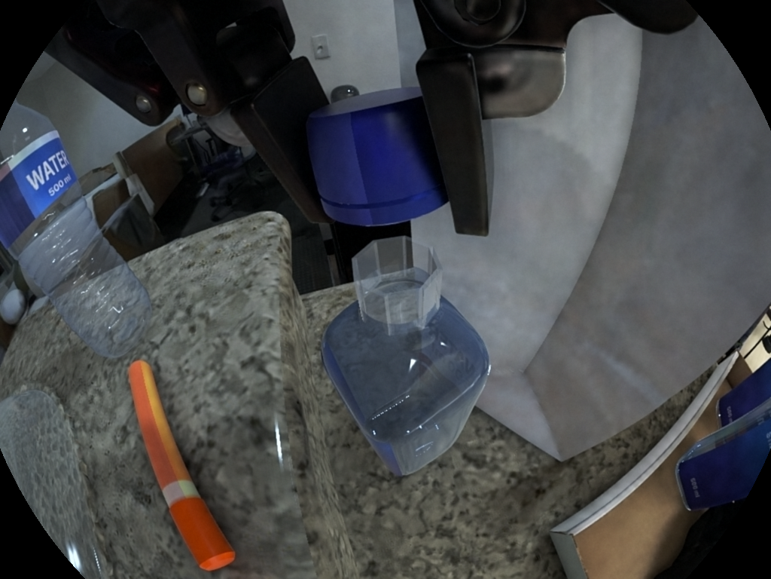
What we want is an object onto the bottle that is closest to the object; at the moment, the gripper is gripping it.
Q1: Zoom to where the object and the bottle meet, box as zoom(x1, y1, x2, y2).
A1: zoom(190, 70, 490, 370)
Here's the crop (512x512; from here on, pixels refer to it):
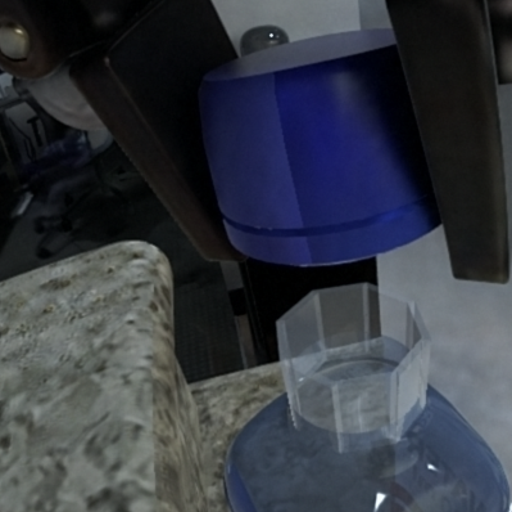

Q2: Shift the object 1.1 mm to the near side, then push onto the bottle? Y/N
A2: No. That move goes the wrong way. Swing the object's upper end 7 deg right, pivoting on its leading end. Move the object 1.1 mm to the far side. Then slide it straight on.
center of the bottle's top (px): [350, 329]
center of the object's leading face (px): [343, 204]
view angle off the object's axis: 64 deg
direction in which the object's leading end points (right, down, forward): [0.19, 0.69, 0.70]
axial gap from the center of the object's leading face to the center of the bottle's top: 23.3 mm
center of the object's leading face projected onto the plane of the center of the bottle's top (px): [352, 333]
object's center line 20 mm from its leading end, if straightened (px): [331, 58]
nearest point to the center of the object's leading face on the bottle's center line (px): [340, 201]
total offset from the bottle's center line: 1.2 mm
